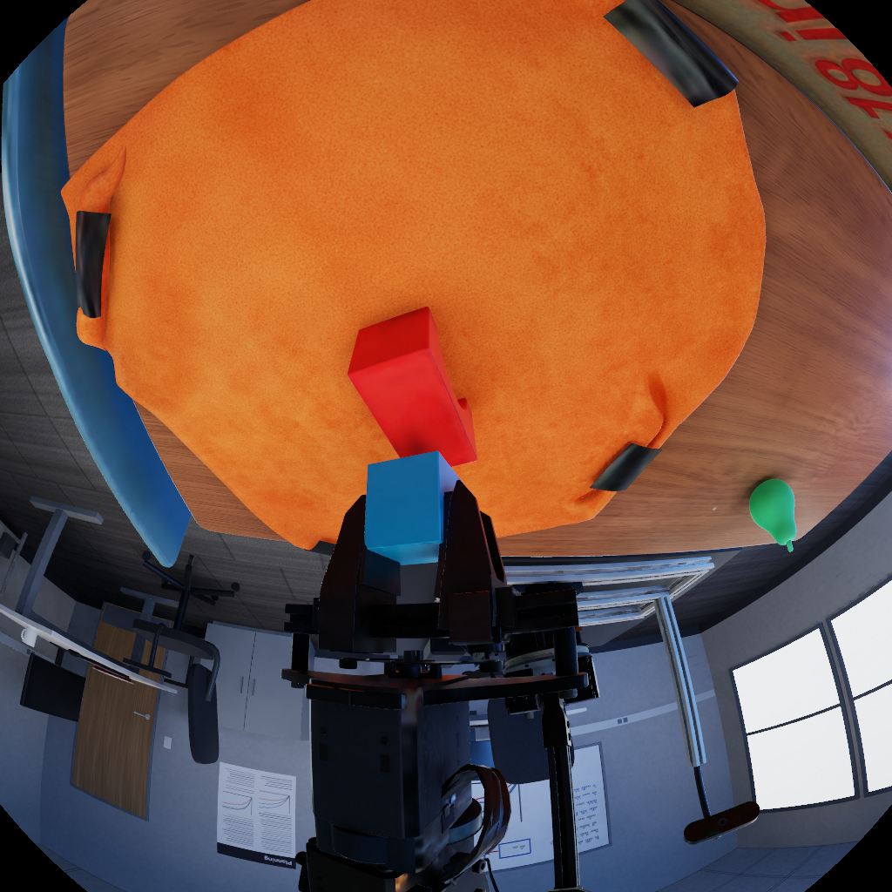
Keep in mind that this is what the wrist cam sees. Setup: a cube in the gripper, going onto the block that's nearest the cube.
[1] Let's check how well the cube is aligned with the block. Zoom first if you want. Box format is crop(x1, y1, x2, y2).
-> crop(200, 240, 560, 600)
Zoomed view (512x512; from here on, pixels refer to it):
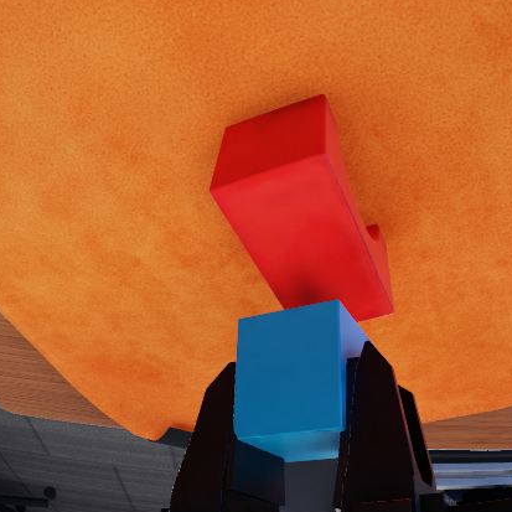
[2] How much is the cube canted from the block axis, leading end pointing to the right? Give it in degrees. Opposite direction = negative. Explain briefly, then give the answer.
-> Leading end at (309, 332)
20 mm back along its center line: (310, 409)
If it were straight, that would be at (308, 400)
The difference has a component of 1.2 px to the right
At about 4.28 px/mm, that's 1.2 / 4.28 = 0.3 mm
Its back end leans asin(0.3 / 20) = 1° that way, so its leading end points to the left
Final answer: -1
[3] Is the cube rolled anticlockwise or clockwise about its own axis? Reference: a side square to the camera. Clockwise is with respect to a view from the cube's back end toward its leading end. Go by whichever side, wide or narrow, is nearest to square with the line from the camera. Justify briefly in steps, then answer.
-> Across its leading end, its midline runs from (262, 340) to (358, 324)
Square to the camera, that would run from (257, 332) to (361, 332)
So it's rolled about 22° anticlockwise
Final answer: Anticlockwise
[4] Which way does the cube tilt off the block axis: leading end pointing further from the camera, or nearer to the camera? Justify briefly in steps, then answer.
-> If it were straight, the cube would be seen about 51° from end-on
It's seen about 66° from end-on
Its back end leans 66 - 51 = 15° further from the camera, so its leading end points nearer to the camera
Final answer: Nearer
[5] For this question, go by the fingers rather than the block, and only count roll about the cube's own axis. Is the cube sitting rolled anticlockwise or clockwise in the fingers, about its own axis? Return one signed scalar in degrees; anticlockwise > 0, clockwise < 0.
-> -1
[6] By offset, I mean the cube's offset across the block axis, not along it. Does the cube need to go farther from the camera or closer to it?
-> Closer to the camera, by 11.1 mm.
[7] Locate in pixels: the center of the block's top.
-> (310, 259)
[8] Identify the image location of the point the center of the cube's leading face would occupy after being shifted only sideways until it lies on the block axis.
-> (310, 303)
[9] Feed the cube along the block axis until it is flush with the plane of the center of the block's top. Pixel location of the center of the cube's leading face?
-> (309, 289)
